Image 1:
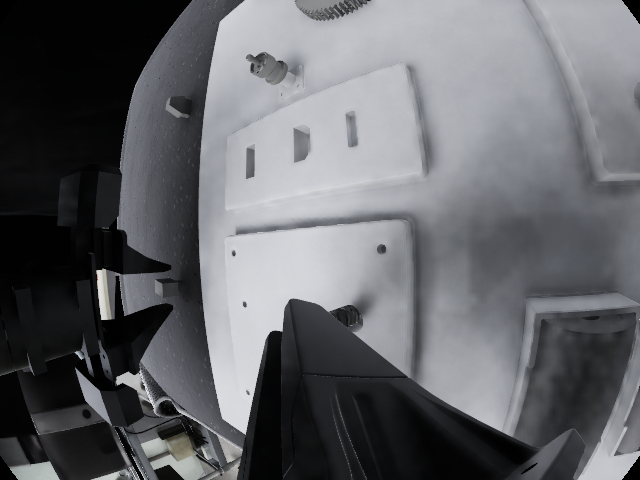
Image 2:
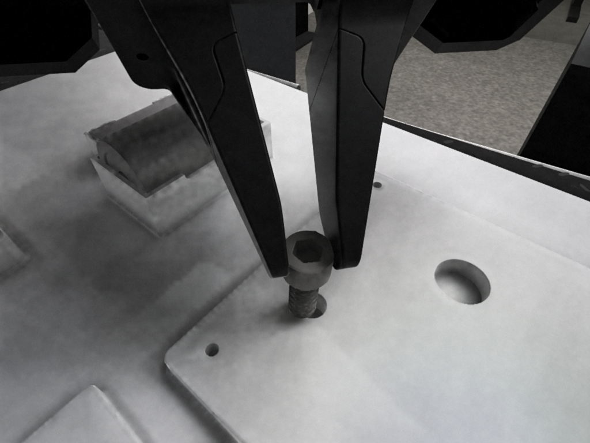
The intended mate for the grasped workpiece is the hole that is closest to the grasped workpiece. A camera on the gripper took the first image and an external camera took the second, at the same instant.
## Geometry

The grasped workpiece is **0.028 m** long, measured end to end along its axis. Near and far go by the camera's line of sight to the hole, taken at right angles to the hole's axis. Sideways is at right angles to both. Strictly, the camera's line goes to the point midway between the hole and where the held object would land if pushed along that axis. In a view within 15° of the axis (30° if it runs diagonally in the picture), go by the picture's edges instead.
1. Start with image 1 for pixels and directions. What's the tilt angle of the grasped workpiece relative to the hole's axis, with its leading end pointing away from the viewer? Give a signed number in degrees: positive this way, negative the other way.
-3
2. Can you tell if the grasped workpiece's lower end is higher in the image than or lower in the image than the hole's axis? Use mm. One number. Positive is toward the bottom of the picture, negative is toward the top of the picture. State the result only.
-2.9
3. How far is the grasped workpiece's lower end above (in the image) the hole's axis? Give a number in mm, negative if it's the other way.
2.9
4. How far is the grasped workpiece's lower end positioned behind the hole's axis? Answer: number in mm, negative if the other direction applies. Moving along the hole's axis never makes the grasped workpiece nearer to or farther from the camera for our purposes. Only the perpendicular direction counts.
-2.7
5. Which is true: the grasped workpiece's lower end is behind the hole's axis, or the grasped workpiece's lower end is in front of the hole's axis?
In front
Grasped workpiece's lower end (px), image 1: (350, 314)
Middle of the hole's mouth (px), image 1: (353, 321)
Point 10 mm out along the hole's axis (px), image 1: (340, 328)
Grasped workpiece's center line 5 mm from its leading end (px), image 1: (343, 317)
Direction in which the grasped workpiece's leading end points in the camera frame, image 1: [0.64, 0.00, 0.77]
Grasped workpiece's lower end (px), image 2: (301, 306)
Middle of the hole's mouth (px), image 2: (311, 304)
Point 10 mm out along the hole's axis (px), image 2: (312, 287)
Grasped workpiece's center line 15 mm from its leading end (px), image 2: (304, 280)
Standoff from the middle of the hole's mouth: 3.2 mm
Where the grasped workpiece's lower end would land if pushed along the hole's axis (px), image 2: (301, 311)
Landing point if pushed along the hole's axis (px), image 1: (354, 312)
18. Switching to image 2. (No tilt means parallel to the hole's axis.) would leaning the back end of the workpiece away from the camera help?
yes
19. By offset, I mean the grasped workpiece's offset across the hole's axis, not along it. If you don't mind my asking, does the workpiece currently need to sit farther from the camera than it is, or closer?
farther
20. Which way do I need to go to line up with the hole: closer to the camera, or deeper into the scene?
Deeper into the scene.
